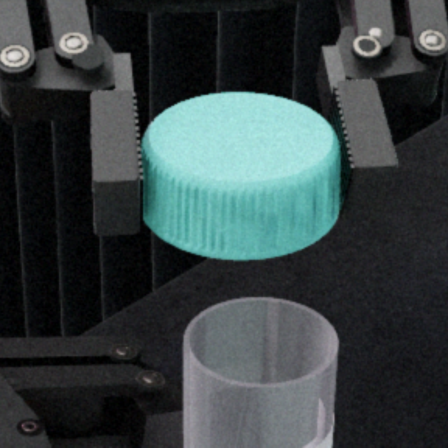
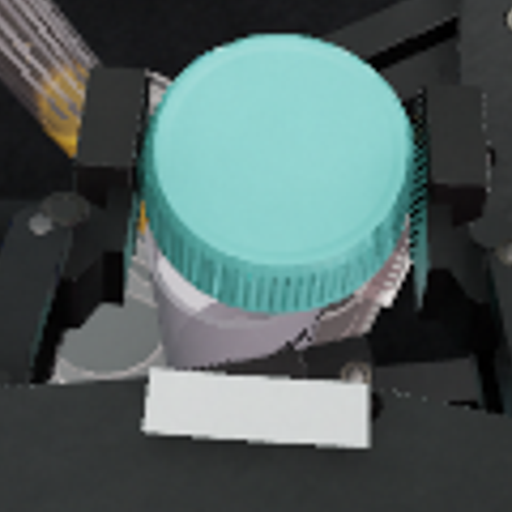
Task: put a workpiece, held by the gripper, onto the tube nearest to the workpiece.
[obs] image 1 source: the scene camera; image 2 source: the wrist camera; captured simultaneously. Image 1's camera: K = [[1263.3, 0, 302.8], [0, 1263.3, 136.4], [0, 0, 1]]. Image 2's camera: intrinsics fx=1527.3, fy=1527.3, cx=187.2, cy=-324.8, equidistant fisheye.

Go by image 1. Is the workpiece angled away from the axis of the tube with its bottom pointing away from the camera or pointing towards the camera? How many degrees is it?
3 degrees away
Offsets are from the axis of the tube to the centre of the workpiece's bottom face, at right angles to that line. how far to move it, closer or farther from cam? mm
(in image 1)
closer, 1.3 mm
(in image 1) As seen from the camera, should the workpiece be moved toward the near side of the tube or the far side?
near
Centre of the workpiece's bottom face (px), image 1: x=239, y=204
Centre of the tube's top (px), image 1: x=261, y=339
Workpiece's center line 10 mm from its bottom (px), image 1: x=241, y=153
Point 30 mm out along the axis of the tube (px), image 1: x=265, y=193
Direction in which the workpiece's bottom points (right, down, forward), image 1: [-0.04, 0.87, 0.48]
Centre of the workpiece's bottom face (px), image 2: x=276, y=190
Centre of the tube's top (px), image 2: x=241, y=237
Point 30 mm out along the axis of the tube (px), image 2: x=246, y=166
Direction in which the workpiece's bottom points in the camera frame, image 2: [0.00, 0.66, 0.75]
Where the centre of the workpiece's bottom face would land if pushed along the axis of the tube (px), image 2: x=268, y=251
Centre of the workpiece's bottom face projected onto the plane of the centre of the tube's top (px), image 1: x=237, y=334
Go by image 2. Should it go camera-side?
No.
